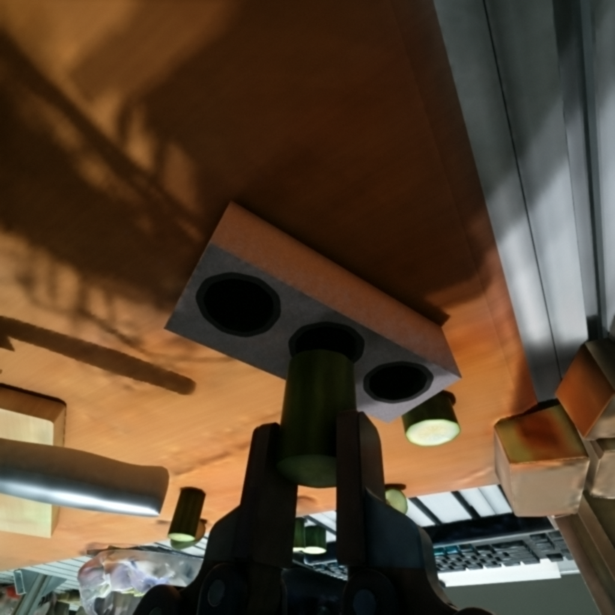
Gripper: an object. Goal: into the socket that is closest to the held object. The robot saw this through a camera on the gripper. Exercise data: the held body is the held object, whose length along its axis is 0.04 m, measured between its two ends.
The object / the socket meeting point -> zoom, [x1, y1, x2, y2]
[220, 330, 450, 560]
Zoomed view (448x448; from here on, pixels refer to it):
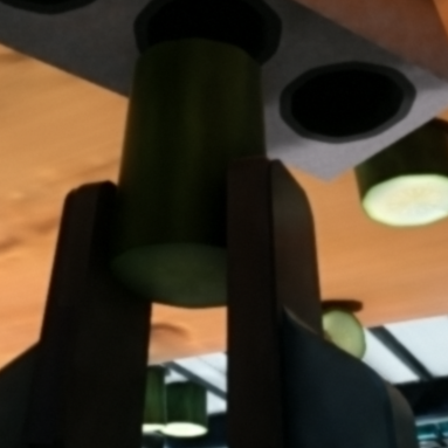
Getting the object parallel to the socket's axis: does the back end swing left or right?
right
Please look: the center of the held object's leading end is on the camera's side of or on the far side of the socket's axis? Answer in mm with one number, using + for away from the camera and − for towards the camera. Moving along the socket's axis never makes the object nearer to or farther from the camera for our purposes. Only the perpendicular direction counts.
-2
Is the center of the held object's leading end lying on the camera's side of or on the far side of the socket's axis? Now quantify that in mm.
camera's side, 2 mm
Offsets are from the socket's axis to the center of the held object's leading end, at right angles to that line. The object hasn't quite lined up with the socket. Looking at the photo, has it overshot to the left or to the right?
It has overshot to the left.
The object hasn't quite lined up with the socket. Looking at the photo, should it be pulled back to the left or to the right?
It should be pulled back to the right.
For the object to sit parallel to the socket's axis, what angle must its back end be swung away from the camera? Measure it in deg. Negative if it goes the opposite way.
-2
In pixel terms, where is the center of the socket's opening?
(207, 37)
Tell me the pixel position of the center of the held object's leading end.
(197, 79)
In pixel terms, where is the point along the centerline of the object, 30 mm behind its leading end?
(191, 219)
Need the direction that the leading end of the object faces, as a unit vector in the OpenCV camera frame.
[0.06, -0.67, 0.74]
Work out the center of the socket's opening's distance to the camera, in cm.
14.6 cm
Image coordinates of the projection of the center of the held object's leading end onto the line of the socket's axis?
(208, 86)
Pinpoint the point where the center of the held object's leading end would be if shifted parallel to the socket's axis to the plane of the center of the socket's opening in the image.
(196, 31)
